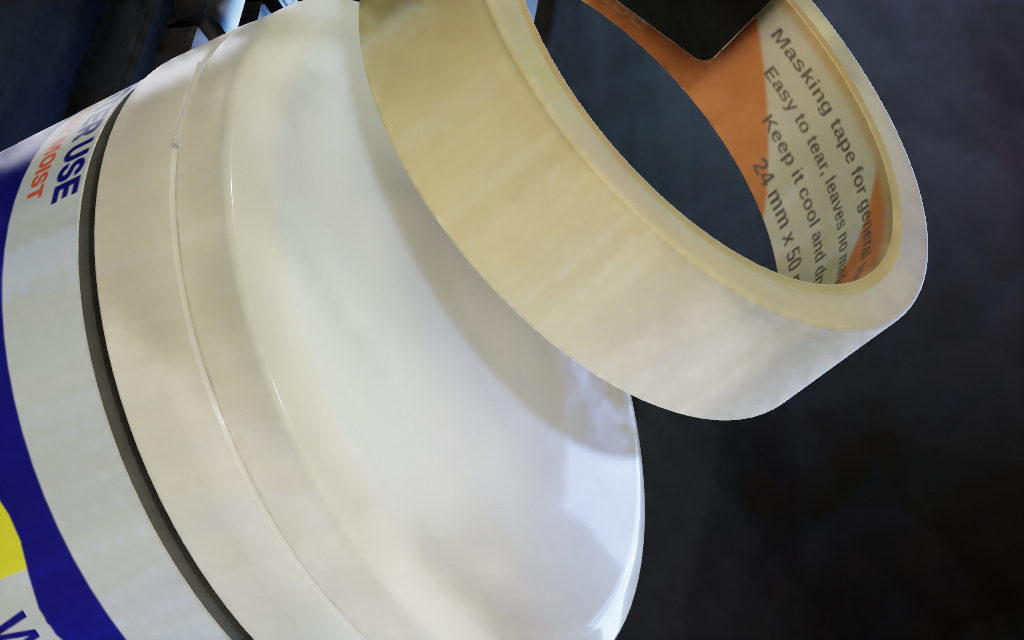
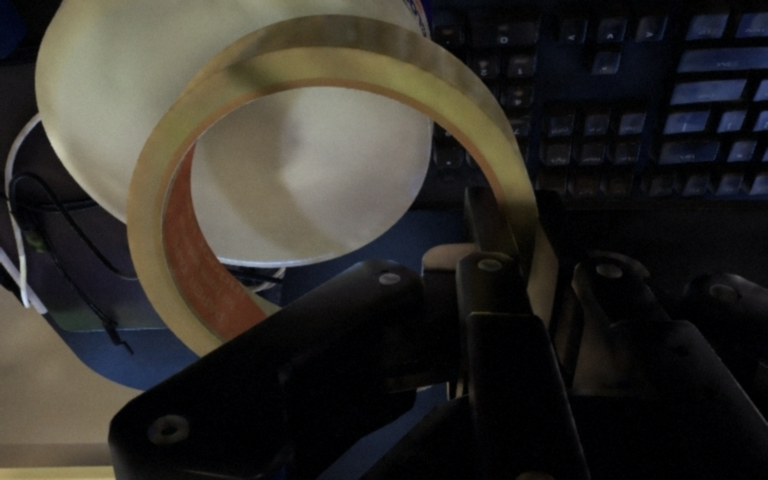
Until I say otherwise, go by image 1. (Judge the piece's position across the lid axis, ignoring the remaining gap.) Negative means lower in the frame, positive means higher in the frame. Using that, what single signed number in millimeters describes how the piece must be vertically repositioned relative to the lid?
-14.0 mm
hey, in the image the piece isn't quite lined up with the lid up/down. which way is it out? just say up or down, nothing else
up
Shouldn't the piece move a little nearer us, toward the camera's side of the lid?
Yes
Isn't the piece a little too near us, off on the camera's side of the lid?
No
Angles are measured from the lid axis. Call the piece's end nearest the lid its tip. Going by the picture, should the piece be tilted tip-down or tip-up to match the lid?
tip-up
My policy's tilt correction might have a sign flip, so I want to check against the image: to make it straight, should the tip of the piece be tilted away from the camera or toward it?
The tip should be tilted toward the camera.
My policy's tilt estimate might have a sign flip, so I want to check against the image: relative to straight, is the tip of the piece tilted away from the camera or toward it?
The tip is tilted away from the camera.
